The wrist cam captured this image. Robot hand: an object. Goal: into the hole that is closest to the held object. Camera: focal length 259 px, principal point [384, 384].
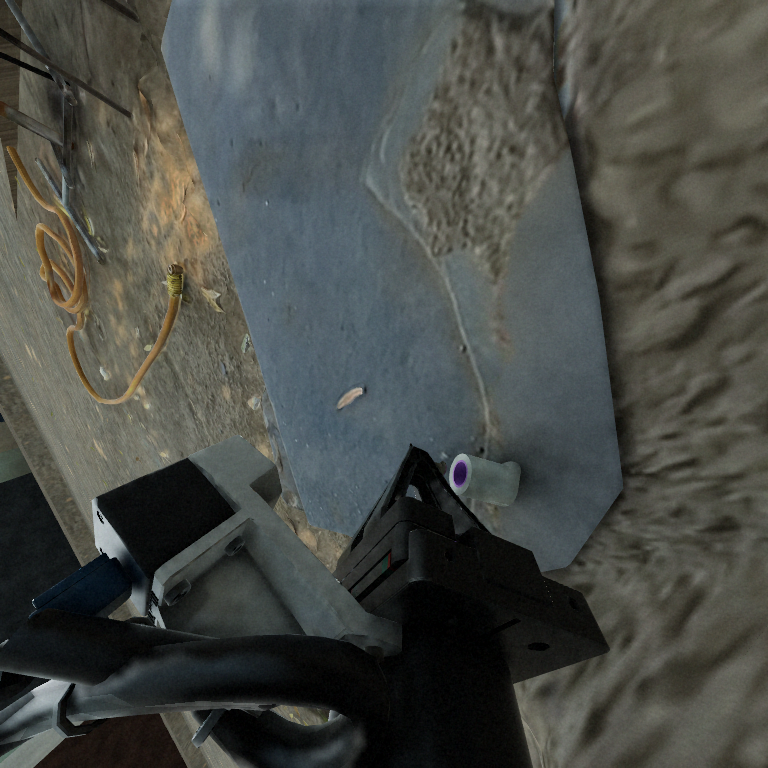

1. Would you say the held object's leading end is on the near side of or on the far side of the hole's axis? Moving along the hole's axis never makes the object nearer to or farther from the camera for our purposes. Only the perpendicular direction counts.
far side

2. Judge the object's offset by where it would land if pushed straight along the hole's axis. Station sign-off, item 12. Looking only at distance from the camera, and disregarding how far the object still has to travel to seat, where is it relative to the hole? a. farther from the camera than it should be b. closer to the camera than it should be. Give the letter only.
a

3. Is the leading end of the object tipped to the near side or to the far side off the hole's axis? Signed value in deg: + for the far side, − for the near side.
0

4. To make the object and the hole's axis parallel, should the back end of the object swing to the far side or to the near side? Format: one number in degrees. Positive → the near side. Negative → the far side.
0

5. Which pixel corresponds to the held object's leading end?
[444, 469]

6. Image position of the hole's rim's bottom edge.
[457, 485]

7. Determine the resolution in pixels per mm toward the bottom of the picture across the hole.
1.5

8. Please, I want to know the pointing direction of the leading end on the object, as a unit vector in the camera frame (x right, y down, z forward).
[0.94, 0.29, 0.20]

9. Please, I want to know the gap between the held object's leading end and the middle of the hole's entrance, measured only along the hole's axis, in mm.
10.2 mm

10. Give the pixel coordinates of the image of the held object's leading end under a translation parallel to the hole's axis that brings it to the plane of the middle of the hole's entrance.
[457, 472]
